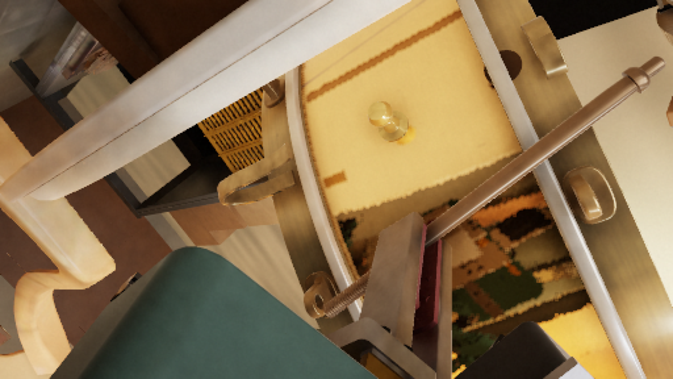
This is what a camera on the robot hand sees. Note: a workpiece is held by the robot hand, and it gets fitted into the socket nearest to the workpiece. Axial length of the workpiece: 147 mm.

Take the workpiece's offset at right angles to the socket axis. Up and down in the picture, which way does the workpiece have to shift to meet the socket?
Up
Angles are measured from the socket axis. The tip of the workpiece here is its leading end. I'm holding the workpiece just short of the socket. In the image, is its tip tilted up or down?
Down
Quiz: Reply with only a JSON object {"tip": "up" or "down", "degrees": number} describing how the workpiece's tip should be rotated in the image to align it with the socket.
{"tip": "up", "degrees": 15}
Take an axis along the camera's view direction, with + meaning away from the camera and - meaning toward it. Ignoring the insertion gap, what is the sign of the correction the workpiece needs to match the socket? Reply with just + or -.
+
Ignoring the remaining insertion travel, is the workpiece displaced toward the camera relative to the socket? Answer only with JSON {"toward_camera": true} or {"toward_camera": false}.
{"toward_camera": true}
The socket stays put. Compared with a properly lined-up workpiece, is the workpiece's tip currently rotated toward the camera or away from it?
The tip is rotated 2° away from the camera.
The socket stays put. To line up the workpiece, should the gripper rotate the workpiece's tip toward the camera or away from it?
Rotate the tip 2° toward the camera.
